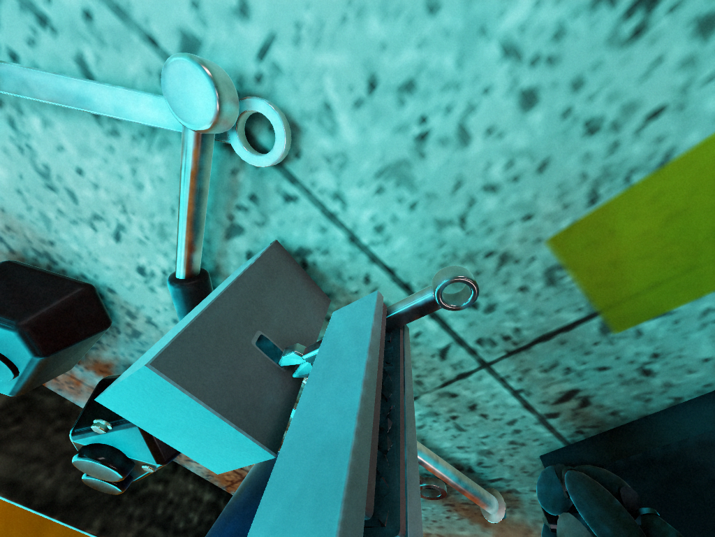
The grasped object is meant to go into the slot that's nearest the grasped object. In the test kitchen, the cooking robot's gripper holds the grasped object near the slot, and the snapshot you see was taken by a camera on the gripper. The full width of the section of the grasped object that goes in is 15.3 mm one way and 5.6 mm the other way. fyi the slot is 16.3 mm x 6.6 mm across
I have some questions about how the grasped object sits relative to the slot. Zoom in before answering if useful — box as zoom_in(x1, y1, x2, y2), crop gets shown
zoom_in(240, 310, 340, 410)
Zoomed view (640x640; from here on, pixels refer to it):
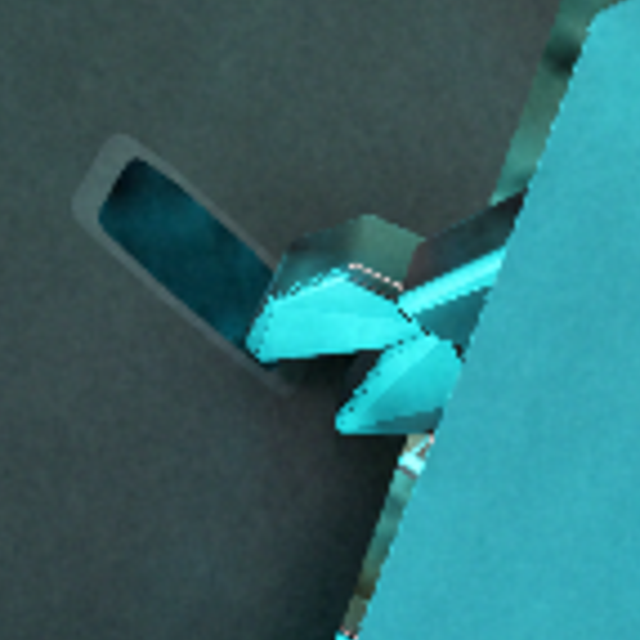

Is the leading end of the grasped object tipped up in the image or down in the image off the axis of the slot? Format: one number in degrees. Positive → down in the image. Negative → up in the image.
0

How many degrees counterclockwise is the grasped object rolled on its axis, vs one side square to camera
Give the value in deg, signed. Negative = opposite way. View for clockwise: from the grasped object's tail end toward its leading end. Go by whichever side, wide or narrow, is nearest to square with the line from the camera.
36

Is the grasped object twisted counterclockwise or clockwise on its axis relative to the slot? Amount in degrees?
1° counterclockwise

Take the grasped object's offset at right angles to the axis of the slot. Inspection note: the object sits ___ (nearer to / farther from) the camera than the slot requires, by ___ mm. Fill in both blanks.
Farther from, 3 mm
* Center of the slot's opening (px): (205, 264)
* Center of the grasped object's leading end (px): (304, 365)
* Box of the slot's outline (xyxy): [102, 162, 301, 368]
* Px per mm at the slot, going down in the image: 15.8
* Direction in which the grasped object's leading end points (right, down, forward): [-0.80, 0.47, 0.37]
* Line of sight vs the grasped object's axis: 46°
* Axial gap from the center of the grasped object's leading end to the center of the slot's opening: 0.1 cm
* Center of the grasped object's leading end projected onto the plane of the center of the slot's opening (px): (291, 371)
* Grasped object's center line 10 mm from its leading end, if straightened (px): (415, 312)
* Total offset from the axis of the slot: 0.9 cm
